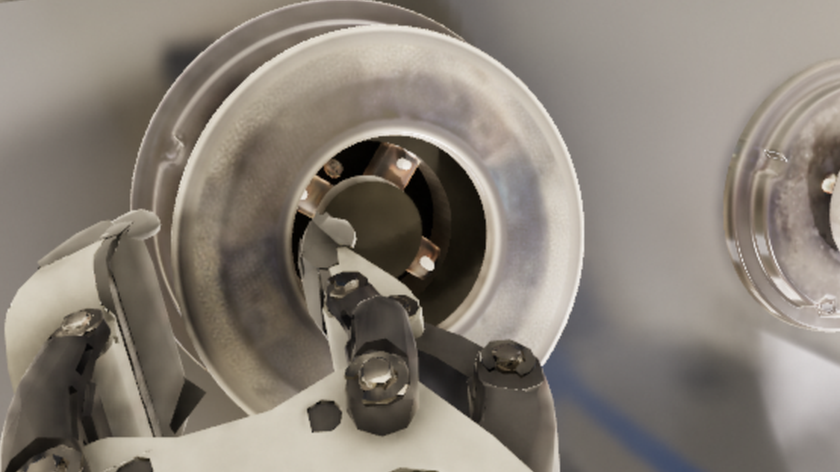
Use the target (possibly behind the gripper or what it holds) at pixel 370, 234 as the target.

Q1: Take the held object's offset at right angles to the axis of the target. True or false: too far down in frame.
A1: False

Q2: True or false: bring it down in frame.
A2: True

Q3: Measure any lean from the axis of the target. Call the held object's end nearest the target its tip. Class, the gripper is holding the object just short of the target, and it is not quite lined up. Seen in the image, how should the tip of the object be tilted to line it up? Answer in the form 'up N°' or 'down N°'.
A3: up 5.1°

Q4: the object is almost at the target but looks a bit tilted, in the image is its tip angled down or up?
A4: its tip is angled down.
